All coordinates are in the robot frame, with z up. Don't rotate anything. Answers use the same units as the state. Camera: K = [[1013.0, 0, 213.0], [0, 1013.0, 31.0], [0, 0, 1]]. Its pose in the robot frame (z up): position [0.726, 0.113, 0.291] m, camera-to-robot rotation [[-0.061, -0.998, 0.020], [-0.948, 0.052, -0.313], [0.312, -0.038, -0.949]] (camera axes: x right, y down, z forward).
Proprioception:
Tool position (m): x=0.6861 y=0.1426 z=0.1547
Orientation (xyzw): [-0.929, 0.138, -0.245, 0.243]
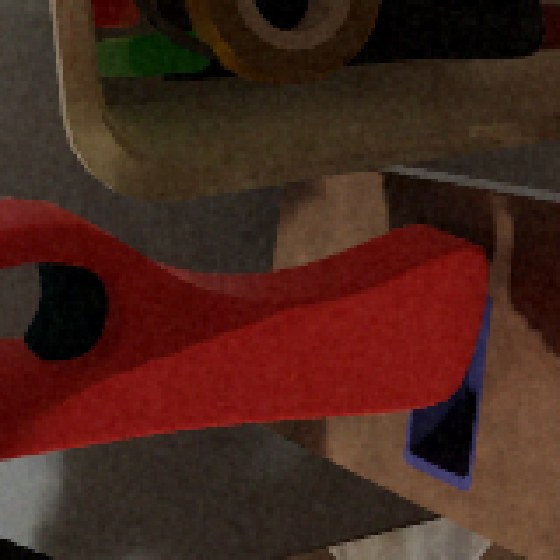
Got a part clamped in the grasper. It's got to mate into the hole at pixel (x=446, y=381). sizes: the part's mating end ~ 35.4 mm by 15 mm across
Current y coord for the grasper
0.1426
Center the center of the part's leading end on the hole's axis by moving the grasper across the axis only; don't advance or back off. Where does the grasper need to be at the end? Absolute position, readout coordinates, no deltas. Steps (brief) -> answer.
Now at x=0.6861 y=0.1426 z=0.1547
Move by x=-0.0150 y=0.0034 z=-0.0008
x: 0.6861 - 0.0150 = 0.6711
y: 0.1426 + 0.0034 = 0.1460
z: 0.1547 - 0.0008 = 0.1539
Final answer: x=0.6711 y=0.1460 z=0.1539
